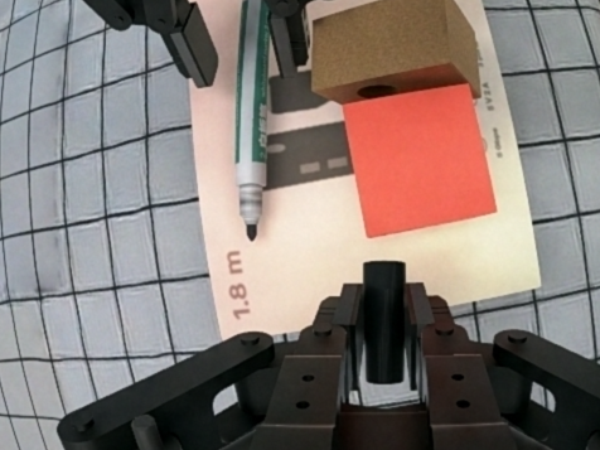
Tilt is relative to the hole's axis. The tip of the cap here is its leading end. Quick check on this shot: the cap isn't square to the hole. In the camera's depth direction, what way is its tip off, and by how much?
Away from the camera, 10°
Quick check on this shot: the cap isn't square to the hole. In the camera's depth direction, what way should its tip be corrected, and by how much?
Toward the camera, 10°
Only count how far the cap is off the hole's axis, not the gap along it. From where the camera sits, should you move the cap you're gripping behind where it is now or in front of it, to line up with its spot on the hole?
Behind
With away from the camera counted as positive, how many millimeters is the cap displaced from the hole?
-10 mm
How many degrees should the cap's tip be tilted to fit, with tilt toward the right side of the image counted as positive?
-2°
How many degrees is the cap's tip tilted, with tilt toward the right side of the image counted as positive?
2°
